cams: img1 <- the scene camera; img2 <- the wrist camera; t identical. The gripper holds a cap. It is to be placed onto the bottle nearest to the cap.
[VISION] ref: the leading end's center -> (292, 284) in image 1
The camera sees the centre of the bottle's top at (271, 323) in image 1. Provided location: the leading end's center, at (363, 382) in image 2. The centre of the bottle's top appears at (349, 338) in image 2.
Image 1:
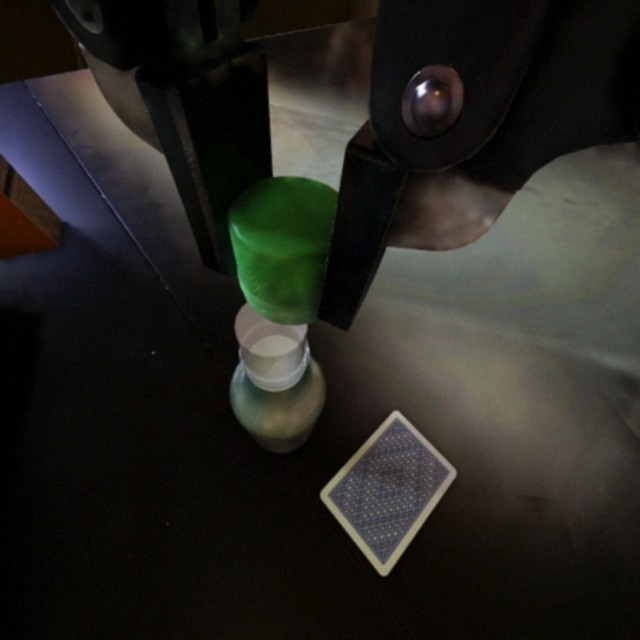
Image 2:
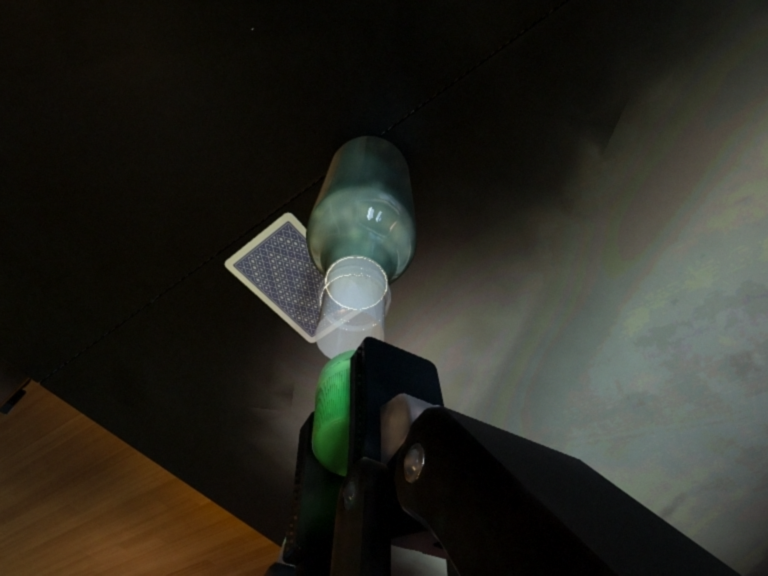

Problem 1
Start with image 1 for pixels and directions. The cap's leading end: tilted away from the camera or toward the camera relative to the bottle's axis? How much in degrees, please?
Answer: Toward, 3 degrees
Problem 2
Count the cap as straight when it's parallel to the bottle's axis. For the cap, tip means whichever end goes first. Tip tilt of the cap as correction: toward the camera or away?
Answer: As correction, the tip should be tilted 3° away from the camera.
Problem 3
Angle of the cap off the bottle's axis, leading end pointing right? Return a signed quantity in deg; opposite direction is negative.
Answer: 0
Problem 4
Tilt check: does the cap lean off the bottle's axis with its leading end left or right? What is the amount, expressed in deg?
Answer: 0 degrees
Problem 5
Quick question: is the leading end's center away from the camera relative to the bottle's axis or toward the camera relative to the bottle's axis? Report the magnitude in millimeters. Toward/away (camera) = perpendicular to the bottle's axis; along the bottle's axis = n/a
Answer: Away, 4.4 mm
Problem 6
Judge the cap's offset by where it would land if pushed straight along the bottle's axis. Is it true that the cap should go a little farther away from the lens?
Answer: No
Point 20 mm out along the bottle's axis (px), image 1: (267, 282)
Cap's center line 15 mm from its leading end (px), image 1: (293, 240)
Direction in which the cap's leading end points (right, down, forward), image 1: [-0.09, 0.53, 0.84]
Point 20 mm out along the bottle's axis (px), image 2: (344, 385)
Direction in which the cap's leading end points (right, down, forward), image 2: [-0.05, -0.52, 0.85]
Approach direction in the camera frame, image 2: [0.01, -0.52, 0.85]
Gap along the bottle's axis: 12.6 mm
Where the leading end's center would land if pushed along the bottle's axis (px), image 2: (365, 353)
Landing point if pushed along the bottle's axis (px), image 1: (292, 309)
